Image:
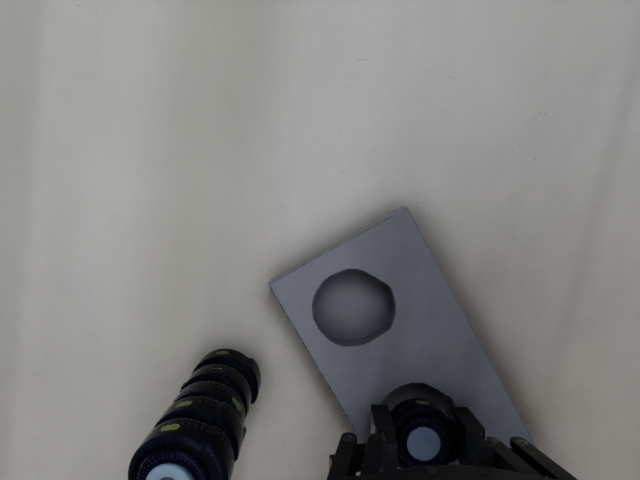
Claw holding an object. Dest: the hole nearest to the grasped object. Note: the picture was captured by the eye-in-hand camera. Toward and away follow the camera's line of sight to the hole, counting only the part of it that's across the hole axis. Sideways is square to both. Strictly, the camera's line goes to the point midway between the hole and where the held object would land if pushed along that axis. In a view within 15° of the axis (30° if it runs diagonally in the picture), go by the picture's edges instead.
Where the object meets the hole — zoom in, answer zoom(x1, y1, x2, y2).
zoom(320, 300, 500, 480)
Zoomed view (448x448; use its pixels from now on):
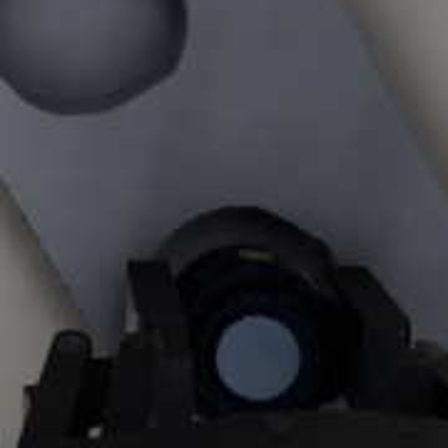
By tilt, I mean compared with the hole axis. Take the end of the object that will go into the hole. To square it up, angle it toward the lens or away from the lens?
Toward the lens
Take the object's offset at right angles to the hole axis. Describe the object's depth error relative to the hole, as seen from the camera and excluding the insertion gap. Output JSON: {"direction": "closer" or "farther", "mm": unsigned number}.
{"direction": "farther", "mm": 3.2}
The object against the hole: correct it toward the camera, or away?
toward the camera
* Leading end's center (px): (247, 325)
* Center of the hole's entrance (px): (242, 297)
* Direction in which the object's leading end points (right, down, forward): [0.02, 0.00, 1.00]
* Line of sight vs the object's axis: 26.6°
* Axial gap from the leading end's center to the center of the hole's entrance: 3.3 mm
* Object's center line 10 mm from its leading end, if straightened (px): (260, 360)
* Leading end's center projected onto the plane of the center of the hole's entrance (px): (243, 314)
